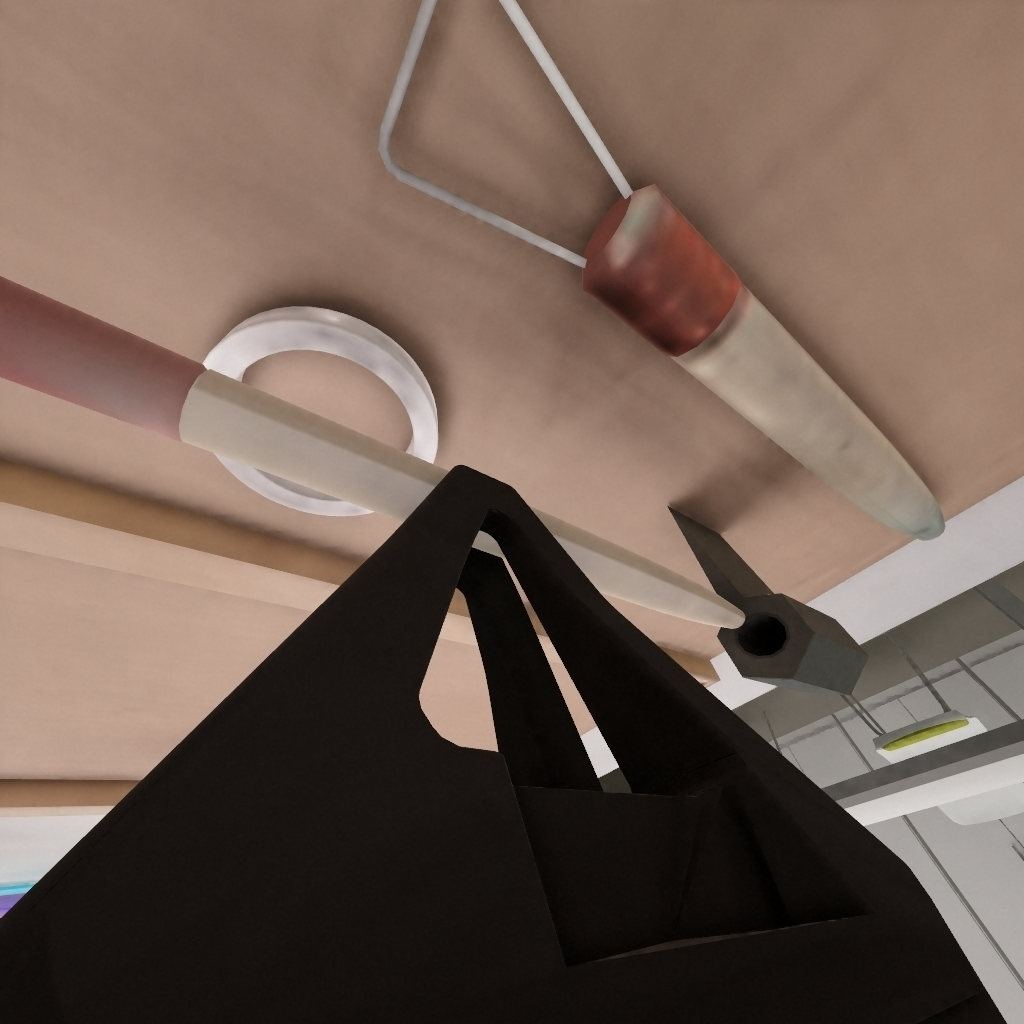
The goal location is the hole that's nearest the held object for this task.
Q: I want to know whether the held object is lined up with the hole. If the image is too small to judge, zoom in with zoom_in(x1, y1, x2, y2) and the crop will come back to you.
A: zoom_in(610, 550, 790, 730)
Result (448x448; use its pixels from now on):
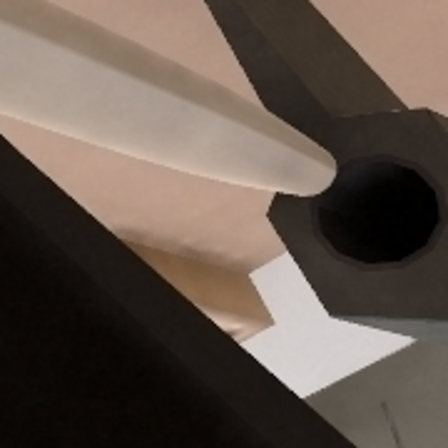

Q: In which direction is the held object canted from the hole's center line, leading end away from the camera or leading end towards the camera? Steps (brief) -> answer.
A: If it were straight, the held object would be seen about 29° from end-on
It's seen about 33° from end-on
Its back end leans 33 - 29 = 4° away from the camera, so its leading end points towards the camera
So: towards

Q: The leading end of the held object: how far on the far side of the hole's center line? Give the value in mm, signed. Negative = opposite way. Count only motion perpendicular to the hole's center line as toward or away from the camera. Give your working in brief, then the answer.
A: Leading end at (314, 173), hole at (375, 211)
Gap along the axis ≈ 2.9 mm
Pushed straight in, it lands at (326, 178)
Its miss has a component of 57.2 px away from the camera
Scale that way ≈ 8.2 px/mm
Offset = 57.2 / 8.2 = 7.0 mm
So: 7.0

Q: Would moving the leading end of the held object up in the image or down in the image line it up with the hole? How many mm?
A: 1.9 mm down
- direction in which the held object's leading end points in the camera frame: [0.83, 0.35, 0.43]
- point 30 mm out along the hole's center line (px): (238, 162)
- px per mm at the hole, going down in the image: 8.0
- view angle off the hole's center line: 27°
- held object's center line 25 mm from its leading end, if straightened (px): (200, 131)
